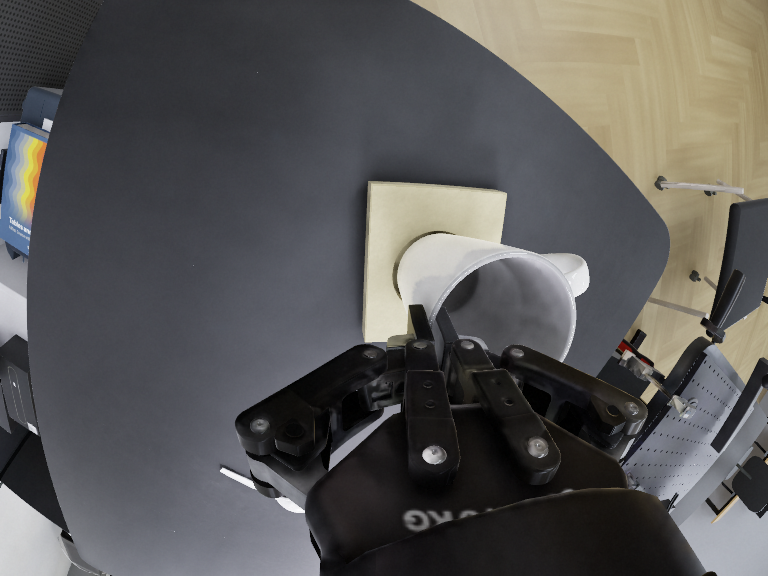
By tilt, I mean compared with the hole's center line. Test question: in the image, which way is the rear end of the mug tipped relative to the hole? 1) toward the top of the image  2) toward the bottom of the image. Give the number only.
1

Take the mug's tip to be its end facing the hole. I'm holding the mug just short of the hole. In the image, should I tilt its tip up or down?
Up

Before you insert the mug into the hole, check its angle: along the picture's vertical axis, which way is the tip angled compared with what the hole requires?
Down

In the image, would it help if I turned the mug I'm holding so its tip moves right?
No

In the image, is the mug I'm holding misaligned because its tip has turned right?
Yes
